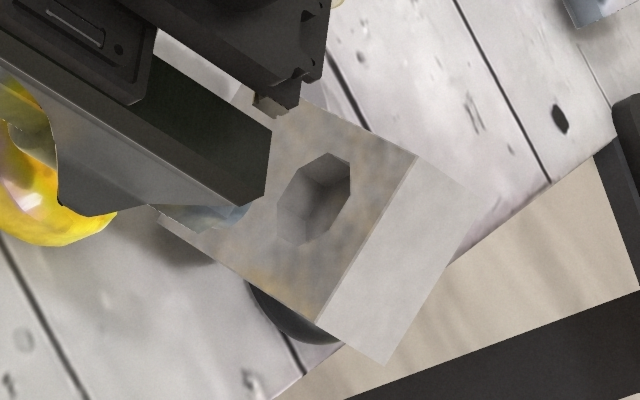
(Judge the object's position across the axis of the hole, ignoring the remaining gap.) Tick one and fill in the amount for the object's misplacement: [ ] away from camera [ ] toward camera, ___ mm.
Away from camera, 16 mm

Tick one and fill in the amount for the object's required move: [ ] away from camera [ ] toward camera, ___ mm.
Toward camera, 16 mm

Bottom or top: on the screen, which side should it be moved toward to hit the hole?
top

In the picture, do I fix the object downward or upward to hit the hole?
Fix it upward in the picture.
